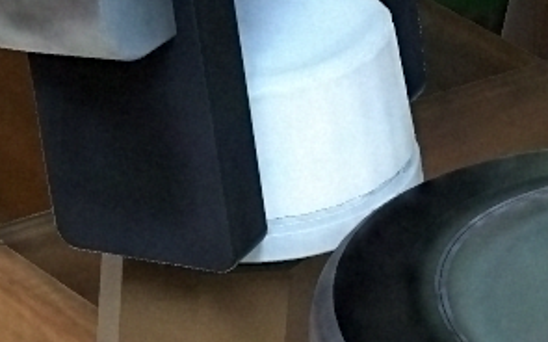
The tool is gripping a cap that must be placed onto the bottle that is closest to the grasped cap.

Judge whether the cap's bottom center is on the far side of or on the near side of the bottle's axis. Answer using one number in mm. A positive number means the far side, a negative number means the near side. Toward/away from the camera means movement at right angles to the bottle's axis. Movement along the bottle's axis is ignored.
-3

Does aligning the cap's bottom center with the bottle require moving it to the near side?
No

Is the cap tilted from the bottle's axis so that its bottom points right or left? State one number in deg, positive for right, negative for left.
11

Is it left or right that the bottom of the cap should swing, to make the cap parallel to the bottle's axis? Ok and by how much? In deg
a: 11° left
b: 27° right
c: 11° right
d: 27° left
a

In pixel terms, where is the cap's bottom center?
(280, 194)

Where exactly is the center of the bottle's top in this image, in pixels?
(219, 221)

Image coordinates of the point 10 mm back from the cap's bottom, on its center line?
(268, 108)

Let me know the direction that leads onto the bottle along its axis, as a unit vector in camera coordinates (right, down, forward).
[-0.06, 0.88, 0.47]

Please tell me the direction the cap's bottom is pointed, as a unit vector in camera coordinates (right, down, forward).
[0.13, 0.87, 0.47]

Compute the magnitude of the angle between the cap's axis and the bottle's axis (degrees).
11
